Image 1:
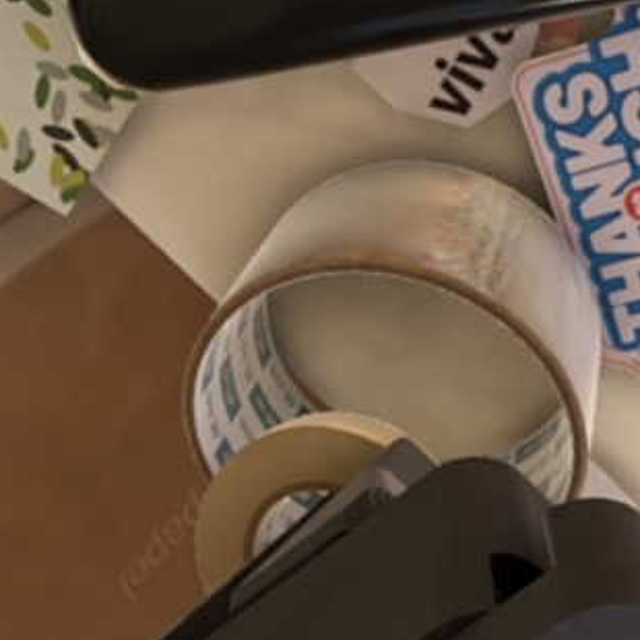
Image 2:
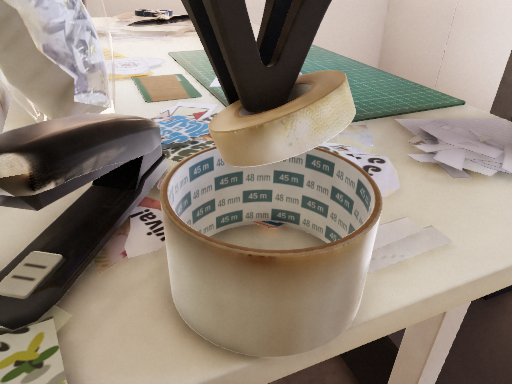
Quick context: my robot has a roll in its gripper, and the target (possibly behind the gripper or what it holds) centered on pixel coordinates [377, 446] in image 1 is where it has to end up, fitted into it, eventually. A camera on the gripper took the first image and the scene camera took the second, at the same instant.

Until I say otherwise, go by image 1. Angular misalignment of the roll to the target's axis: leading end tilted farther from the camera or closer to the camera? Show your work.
Leading end at (341, 538)
10 mm back along its center line: (324, 555)
If it were straight, that would be at (327, 575)
The difference has a component of 14.0 px closer to the camera
At about 3.97 px/mm, that's 14.0 / 3.97 = 3.5 mm
Its tail end leans asin(3.5 / 10) = 20° that way, so its leading end points farther from the camera
Answer: Farther
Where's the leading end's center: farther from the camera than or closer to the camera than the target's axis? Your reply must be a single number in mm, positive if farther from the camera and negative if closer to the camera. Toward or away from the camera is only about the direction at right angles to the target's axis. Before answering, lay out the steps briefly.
Image 1: leading end at (341, 538), target at (377, 446)
Image 2: leading end at (286, 132), target at (270, 183)
Let g be the gap along the axis, d the offset away from image 1's camera, and s the offset to the right in image 1
s ≈ 0.2 mm
In image 1 it looks 18.0 mm out along the axis: 0.63 g + 0.77 d = 18.0
In image 2 it looks 17.5 mm out along the axis: 0.86 g - 0.29 d + 0.41 s = 17.5
Solving: g = 22.1 mm, d = 5.3 mm
Answer: 5.3
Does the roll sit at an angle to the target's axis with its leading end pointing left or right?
Right
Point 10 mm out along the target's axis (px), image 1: (364, 477)
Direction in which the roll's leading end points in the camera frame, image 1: [0.34, -0.08, 0.94]
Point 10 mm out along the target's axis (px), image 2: (272, 159)
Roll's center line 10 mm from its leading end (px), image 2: (276, 105)
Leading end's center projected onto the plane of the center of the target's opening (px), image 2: (282, 188)
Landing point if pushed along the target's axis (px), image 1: (370, 465)
